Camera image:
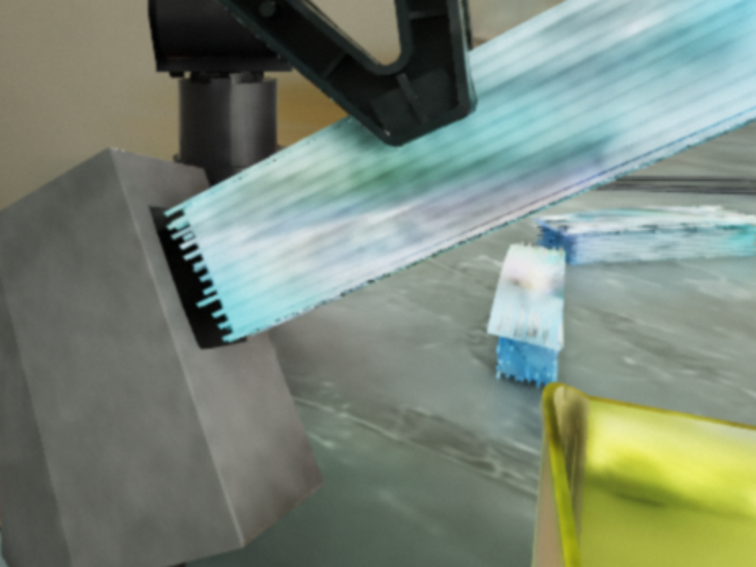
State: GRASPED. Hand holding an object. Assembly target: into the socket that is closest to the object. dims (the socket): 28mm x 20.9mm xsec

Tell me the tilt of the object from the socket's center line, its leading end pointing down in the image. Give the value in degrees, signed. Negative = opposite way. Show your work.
Leading end at (207, 276)
50 mm back along its center line: (461, 156)
If it were straight, that would be at (462, 160)
The difference has a component of 4.8 px up in the image
At about 6.43 px/mm, that's 4.8 / 6.43 = 0.7 mm
Its tail end leans asin(0.7 / 50) = 1° that way, so its leading end points down in the image
Answer: 1

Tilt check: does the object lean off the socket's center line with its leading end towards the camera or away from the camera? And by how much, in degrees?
towards, 1°

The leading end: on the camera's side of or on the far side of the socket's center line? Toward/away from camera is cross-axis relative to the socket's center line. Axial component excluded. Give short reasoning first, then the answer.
Leading end at (207, 276), socket at (198, 274)
Gap along the axis ≈ 3.0 mm
Pushed straight in, it lands at (194, 282)
Its miss has a component of 7.5 px towards the camera
Scale that way ≈ 2.34 px/mm
Offset = 7.5 / 2.34 = 3.2 mm
Answer: camera's side

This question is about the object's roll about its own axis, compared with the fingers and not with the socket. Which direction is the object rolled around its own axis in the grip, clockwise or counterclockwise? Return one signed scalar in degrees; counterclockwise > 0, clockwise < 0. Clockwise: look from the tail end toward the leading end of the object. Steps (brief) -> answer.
Across its leading end, its midline runs from (182, 215) to (233, 341)
Square in the fingers, that would run from (178, 215) to (237, 339)
So it's rolled about 8° clockwise
Answer: -8

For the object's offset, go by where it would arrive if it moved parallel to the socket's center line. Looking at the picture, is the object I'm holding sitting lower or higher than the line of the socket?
lower

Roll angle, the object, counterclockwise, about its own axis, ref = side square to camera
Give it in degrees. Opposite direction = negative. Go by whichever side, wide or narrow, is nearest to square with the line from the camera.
-8
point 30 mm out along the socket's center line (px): (336, 212)
